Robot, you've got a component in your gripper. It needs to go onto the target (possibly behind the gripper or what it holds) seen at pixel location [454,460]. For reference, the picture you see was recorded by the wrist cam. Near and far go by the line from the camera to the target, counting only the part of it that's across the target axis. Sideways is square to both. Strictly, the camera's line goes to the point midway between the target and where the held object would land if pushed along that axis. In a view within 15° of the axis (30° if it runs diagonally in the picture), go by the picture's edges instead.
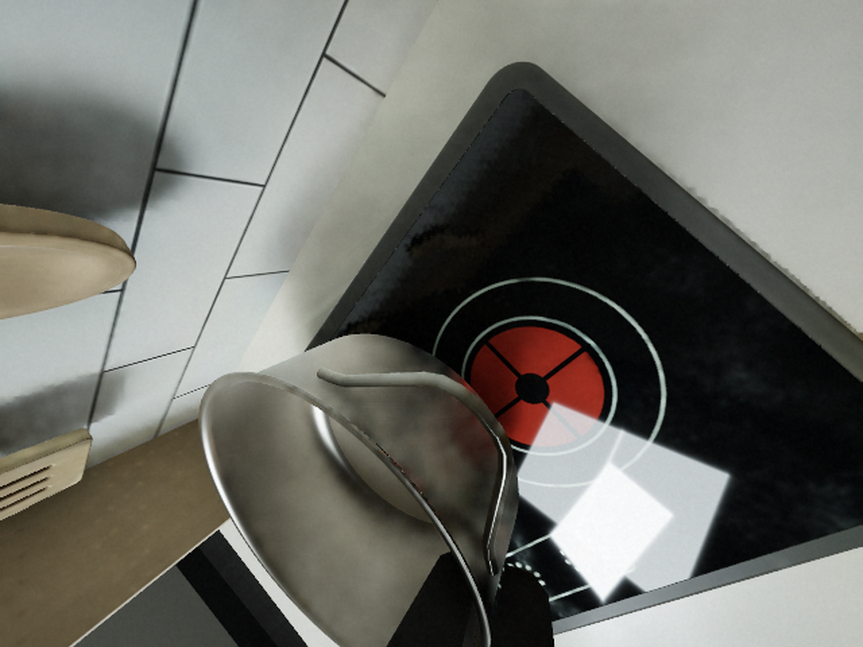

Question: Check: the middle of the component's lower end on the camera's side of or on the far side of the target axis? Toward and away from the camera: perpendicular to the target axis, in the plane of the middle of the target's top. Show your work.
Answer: Leading end at (402, 441), target at (454, 460)
Gap along the axis ≈ 18.1 mm
Pushed straight on, it lands at (420, 421)
Its miss has a component of 9.6 px towards the camera
Scale that way ≈ 1.58 px/mm
Offset = 9.6 / 1.58 = 6.1 mm
Answer: Camera's side
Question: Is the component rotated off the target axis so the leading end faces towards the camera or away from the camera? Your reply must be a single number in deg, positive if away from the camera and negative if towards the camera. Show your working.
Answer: Leading end at (402, 441)
50 mm back along its center line: (318, 535)
If it were straight, that would be at (326, 527)
The difference has a component of 13.2 px away from the camera
At about 1.85 px/mm, that's 13.2 / 1.85 = 7.1 mm
Its back end leans asin(7.1 / 50) = 8° that way, so its leading end points towards the camera
Answer: -8
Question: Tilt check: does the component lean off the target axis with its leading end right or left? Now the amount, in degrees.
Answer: 1° right
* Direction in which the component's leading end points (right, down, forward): [0.49, -0.34, 0.80]
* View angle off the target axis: 42°
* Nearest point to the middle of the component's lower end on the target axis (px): (440, 485)
